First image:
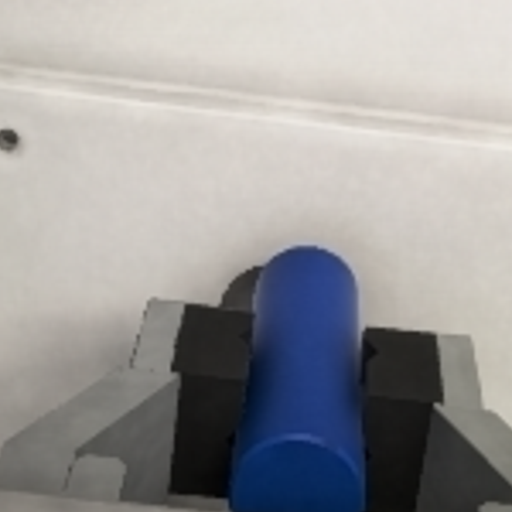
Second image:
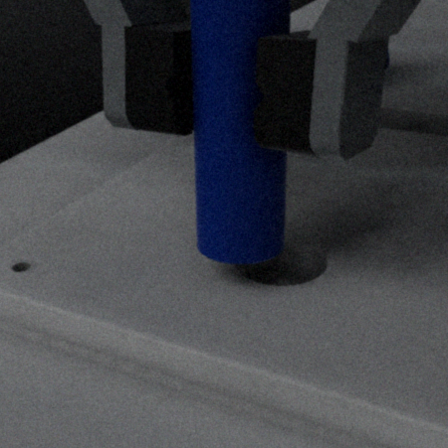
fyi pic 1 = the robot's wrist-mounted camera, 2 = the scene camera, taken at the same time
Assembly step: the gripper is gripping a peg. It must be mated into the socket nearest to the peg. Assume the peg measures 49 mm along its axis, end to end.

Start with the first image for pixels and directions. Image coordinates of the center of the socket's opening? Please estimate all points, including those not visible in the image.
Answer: x=272, y=317

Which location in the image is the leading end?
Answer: x=306, y=293

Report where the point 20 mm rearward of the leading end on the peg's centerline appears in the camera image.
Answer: x=303, y=363

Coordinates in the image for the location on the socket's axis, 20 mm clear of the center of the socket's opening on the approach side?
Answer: x=264, y=379

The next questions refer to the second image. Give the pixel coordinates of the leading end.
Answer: x=240, y=246

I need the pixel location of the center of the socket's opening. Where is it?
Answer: x=281, y=261

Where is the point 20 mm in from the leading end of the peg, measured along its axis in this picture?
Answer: x=240, y=142

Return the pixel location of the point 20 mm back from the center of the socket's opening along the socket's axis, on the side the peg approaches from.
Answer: x=281, y=164

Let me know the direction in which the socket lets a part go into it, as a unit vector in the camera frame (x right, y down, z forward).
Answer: [0.07, 0.87, 0.50]

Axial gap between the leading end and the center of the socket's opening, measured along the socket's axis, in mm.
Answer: 6 mm

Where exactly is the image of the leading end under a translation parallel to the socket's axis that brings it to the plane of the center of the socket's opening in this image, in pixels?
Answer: x=241, y=273

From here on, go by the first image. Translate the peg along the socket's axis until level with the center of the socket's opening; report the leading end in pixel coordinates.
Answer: x=307, y=278

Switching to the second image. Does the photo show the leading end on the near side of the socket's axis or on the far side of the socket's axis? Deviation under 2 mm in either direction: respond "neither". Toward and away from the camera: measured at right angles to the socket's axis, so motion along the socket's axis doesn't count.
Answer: near side

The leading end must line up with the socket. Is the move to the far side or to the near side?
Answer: far side

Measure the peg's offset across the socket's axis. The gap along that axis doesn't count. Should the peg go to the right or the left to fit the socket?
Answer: It should go to the right.

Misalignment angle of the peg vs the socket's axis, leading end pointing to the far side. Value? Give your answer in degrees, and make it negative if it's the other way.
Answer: -4

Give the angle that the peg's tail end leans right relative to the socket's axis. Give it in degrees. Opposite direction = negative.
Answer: +1

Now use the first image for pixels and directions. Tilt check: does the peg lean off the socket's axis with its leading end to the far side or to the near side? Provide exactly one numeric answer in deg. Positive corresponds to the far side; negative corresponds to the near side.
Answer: -4

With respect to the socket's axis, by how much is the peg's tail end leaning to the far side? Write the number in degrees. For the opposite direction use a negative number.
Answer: +4

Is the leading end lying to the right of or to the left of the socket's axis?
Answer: right
